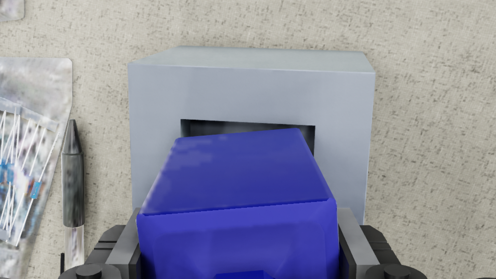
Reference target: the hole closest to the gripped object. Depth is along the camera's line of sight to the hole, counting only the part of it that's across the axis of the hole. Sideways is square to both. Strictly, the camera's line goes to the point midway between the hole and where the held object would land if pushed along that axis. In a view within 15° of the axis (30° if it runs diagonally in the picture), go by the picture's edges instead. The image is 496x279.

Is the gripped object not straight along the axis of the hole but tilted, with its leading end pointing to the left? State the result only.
yes
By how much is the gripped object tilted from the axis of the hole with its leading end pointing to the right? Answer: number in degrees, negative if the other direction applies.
-7.1
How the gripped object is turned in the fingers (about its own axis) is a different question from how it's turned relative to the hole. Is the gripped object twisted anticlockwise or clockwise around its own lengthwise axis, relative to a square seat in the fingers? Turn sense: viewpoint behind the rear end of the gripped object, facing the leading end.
anticlockwise
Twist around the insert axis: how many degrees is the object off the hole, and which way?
5.9°, counterclockwise
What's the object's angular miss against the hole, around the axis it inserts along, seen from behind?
5.9 degrees counterclockwise
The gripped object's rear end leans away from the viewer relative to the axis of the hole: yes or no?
no
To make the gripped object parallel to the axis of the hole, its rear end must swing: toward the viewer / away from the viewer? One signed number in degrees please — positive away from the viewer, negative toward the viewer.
+4.5
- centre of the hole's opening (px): (245, 186)
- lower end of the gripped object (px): (242, 192)
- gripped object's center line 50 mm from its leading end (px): (243, 249)
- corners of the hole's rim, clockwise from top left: (179, 118), (315, 124), (309, 252), (181, 243)
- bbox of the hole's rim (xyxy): [179, 118, 315, 252]
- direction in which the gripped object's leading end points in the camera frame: [-0.01, -0.22, 0.98]
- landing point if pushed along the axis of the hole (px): (245, 186)
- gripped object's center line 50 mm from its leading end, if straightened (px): (217, 253)
